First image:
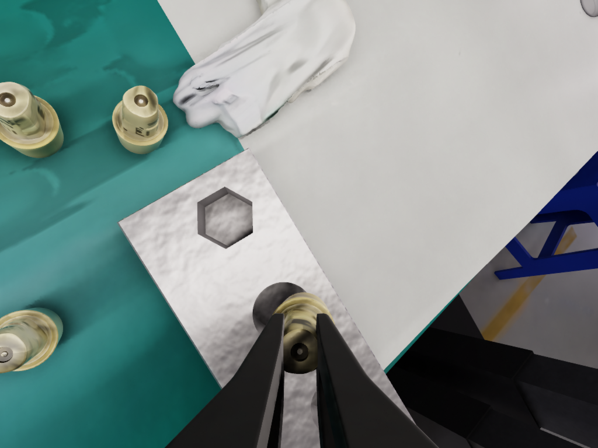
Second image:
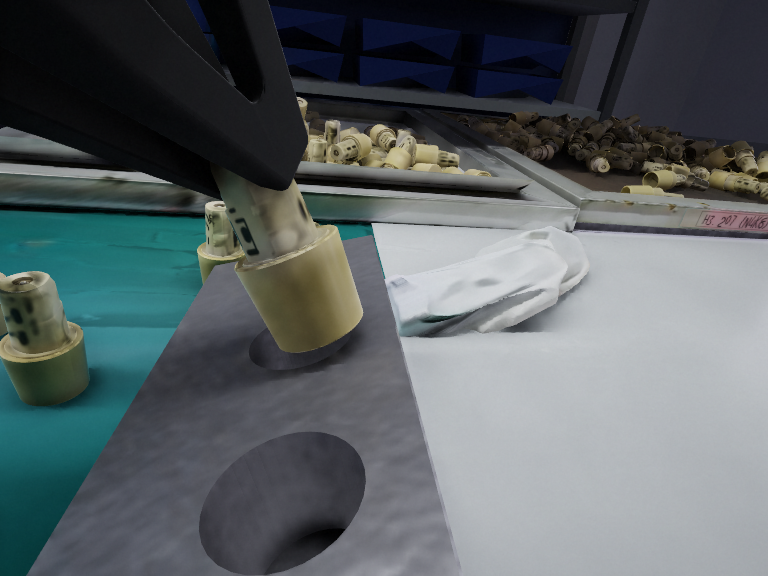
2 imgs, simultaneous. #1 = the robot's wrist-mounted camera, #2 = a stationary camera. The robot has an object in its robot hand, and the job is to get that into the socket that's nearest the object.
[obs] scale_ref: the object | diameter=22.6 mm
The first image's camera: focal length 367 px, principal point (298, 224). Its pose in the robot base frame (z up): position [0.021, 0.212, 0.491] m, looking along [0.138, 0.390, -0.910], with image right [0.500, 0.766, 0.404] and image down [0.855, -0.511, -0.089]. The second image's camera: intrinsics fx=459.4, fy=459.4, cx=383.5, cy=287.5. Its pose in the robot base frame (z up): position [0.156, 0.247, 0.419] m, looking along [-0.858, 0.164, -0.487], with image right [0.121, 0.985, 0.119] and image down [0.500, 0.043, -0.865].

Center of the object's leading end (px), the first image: (304, 318)
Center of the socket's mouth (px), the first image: (283, 313)
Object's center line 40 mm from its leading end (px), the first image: (298, 351)
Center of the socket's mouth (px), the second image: (301, 337)
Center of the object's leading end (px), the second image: (321, 327)
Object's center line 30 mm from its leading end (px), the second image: (264, 196)
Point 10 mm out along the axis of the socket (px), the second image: (290, 299)
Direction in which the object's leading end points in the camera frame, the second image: [0.32, 0.88, 0.34]
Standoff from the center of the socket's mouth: 4.1 mm
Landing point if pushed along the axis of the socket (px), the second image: (325, 343)
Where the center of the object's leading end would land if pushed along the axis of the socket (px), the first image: (302, 316)

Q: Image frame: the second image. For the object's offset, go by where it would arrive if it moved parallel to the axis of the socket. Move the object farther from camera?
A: Yes

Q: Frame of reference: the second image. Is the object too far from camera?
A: No

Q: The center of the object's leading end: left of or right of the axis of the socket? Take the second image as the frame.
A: Right

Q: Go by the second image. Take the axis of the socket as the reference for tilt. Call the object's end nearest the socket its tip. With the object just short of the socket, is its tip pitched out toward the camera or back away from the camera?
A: Out toward the camera

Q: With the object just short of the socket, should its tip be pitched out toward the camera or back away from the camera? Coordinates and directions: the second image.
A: Back away from the camera

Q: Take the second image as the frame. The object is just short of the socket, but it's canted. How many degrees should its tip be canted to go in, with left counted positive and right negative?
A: +8°

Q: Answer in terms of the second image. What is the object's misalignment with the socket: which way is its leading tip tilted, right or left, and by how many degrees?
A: Right, 8 degrees
